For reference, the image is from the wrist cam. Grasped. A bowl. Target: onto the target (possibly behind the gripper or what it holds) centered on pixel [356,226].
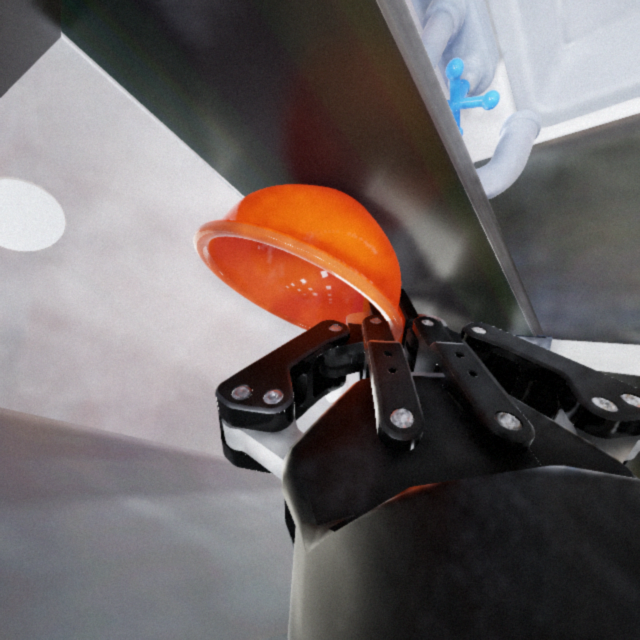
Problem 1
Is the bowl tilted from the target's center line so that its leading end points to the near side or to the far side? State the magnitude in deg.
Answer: 0.3° to the far side
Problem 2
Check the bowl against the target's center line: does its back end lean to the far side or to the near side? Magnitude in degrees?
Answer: 0.3° to the near side
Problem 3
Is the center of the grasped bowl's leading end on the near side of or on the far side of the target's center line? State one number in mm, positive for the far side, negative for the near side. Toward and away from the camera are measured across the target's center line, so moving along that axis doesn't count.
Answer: -0.9
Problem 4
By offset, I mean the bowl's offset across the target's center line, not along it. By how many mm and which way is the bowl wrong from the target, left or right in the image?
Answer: 12.6 mm left
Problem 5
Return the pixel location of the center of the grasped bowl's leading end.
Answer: (334, 219)
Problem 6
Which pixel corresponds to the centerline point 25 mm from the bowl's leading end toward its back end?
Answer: (316, 256)
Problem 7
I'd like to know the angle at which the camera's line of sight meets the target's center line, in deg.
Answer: 56.6
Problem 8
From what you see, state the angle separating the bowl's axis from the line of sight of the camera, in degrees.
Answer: 57.0
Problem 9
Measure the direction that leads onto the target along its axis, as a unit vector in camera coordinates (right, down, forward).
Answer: [0.39, -0.88, 0.26]
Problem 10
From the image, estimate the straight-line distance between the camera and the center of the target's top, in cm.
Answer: 17.8 cm
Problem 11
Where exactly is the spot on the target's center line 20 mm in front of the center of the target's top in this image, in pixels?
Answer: (343, 255)
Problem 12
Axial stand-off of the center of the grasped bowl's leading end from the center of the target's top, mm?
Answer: 2.9 mm
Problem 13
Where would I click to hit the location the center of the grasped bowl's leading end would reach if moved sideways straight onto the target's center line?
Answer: (355, 230)
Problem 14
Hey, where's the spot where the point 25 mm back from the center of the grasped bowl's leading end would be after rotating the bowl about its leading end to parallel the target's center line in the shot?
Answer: (317, 256)
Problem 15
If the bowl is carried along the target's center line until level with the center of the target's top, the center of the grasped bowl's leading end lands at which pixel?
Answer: (336, 215)
